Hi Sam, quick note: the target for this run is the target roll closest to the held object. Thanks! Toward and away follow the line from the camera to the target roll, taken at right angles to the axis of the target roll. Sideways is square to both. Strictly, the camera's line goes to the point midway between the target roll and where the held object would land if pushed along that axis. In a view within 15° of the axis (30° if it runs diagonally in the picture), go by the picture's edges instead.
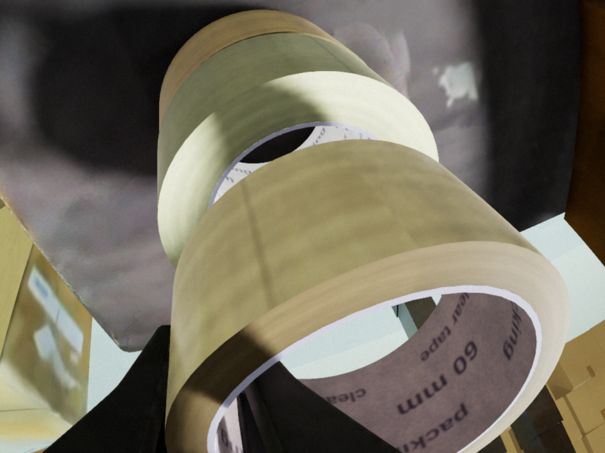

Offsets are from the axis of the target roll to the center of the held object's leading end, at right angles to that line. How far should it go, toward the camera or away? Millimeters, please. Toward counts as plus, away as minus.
-5 mm
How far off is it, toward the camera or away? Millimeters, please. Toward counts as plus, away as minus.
+5 mm
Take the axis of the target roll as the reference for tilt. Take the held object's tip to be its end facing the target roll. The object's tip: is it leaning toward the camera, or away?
away
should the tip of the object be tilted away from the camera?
no
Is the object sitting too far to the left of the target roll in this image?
Yes
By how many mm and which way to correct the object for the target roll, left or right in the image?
2 mm right
